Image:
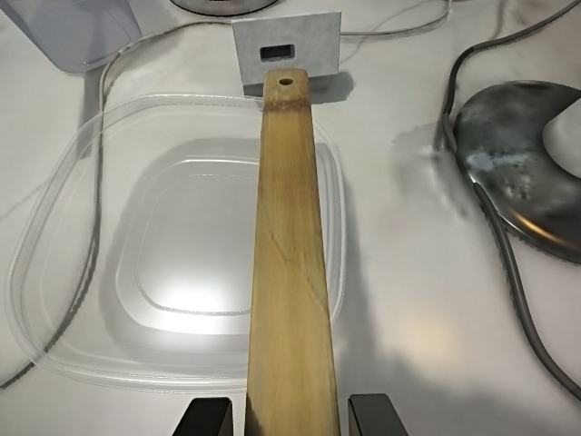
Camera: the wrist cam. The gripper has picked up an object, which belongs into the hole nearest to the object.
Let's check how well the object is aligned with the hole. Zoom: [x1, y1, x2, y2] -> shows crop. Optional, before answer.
[220, 0, 380, 160]
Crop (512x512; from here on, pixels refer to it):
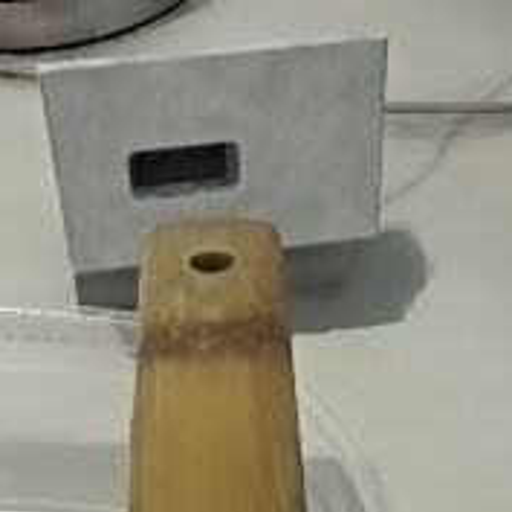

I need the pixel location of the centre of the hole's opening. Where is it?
(184, 171)

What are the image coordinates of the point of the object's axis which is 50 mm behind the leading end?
(213, 387)

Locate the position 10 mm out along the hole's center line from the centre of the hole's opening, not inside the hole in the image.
(191, 178)

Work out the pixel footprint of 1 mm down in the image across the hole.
5.0

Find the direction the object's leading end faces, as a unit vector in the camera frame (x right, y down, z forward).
[-0.02, -0.80, 0.60]

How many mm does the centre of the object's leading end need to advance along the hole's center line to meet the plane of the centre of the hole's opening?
Can't tell exactly from nearly end-on: probably 40 to 64 mm. A look from the side would settle it.

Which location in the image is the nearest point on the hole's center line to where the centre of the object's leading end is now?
(230, 221)

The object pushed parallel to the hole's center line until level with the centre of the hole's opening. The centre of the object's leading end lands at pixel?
(170, 183)

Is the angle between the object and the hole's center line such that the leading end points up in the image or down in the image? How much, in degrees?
up, 12°

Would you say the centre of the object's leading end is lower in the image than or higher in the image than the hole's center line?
lower

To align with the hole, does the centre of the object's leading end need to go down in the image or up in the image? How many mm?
up, 2.2 mm

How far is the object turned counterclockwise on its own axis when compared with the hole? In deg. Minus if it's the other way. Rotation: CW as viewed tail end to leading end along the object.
-1

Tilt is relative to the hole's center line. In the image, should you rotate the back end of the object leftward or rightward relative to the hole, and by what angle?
Rightward, 9°

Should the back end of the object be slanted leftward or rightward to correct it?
It should be slanted rightward.

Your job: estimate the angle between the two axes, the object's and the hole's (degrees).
15°
